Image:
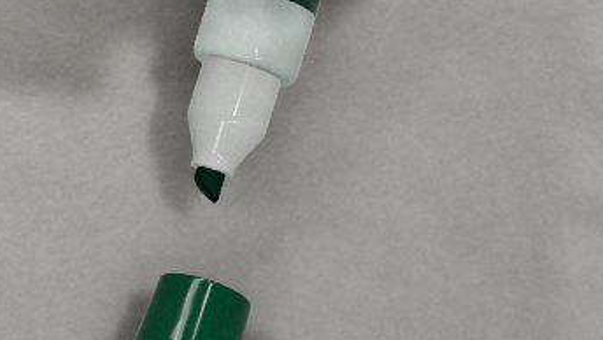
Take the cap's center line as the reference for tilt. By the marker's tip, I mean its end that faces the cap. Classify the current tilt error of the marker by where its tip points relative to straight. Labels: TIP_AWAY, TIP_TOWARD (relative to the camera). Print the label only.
TIP_AWAY
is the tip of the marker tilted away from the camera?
yes
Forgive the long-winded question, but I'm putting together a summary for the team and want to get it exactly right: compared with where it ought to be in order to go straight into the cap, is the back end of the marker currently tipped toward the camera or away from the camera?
Toward
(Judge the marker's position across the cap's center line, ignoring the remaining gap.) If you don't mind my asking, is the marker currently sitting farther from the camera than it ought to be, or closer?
closer
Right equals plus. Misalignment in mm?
-4 mm
